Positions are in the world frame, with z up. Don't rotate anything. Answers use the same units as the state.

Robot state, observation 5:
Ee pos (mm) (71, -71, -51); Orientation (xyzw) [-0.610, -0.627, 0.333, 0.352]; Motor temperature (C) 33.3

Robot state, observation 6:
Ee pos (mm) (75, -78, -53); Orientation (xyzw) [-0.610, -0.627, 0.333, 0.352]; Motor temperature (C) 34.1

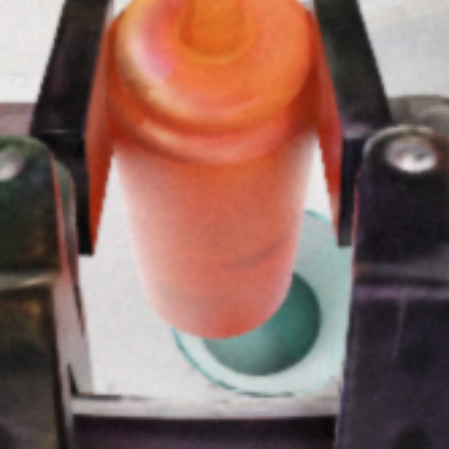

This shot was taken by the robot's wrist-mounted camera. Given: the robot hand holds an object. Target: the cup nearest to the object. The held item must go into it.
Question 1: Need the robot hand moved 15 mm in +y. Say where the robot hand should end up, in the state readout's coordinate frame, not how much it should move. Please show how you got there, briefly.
Now at (75, -78, -53)
Move by (0, 15, 0)
x: 75 + 0 = 75
y: -78 + 15 = -63
z: -53 + 0 = -53
Answer: (75, -63, -53)
